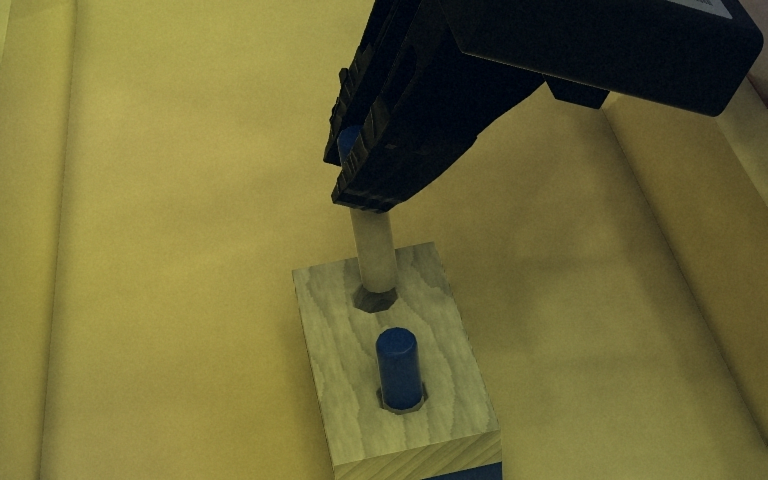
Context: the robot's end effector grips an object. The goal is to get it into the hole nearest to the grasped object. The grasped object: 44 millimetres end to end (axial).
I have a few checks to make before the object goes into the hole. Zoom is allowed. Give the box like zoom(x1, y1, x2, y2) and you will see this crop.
zoom(300, 200, 440, 340)
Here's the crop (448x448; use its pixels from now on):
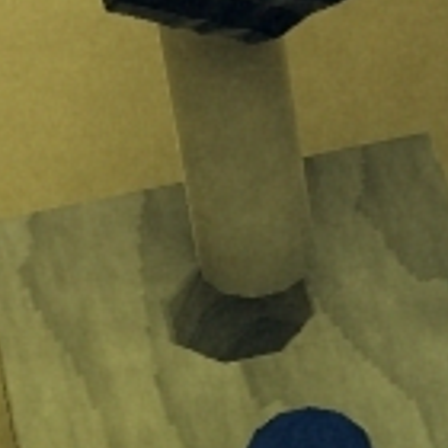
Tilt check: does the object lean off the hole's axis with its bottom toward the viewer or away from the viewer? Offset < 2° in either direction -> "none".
none
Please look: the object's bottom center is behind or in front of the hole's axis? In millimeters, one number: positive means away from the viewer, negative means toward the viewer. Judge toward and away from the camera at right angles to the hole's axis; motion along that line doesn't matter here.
4.6
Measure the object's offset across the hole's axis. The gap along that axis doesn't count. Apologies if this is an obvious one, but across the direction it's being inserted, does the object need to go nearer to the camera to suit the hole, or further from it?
nearer
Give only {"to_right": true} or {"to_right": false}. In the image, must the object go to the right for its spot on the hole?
{"to_right": false}
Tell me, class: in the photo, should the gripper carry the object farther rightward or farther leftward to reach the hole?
It should carry it farther leftward.
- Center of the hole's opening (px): x=238, y=306
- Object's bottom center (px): x=257, y=258
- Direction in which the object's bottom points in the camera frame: [0.11, 0.73, 0.67]
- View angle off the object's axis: 46.2°
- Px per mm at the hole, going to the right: 13.5
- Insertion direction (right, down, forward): [0.09, 0.74, 0.66]
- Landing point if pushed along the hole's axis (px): x=257, y=260
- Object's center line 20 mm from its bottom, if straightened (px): x=230, y=56
